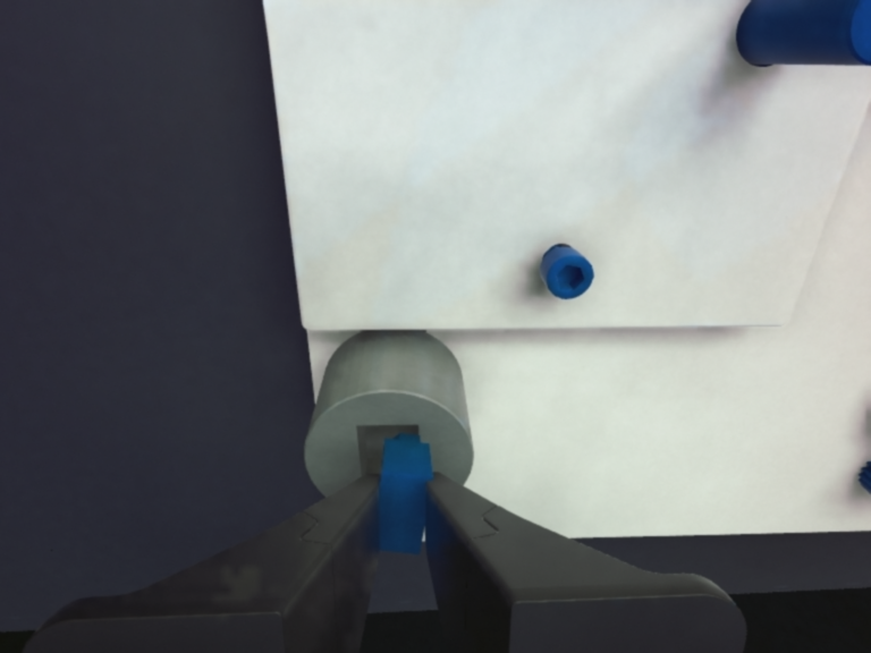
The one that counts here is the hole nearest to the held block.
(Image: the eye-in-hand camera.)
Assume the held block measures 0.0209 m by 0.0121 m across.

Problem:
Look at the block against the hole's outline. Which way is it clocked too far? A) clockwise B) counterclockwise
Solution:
A

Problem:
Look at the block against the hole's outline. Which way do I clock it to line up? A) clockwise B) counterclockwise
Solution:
B

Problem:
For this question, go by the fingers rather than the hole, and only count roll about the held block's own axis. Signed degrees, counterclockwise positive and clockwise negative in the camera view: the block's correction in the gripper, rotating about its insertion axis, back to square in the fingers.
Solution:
9°

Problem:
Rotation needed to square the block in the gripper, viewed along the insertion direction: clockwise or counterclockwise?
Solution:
Counterclockwise

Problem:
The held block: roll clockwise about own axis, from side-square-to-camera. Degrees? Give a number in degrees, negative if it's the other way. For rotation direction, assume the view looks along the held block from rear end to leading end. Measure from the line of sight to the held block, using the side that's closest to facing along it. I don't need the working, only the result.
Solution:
9

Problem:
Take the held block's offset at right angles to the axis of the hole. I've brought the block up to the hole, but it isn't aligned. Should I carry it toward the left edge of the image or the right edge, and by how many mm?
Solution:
The left edge, 3.6 mm

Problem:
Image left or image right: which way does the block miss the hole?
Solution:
Image right

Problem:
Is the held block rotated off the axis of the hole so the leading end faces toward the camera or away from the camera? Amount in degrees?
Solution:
15 deg away

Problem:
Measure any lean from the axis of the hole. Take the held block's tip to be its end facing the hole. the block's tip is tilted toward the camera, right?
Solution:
no

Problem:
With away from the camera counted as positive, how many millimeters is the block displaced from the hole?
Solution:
-2.7 mm

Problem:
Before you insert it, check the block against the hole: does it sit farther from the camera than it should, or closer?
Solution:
Closer
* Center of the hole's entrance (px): [389, 460]
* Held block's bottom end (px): [401, 460]
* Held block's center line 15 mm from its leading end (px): [401, 488]
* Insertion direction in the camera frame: [-0.04, -0.47, 0.88]
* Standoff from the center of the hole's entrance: 2.7 mm
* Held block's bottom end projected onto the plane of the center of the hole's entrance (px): [402, 453]
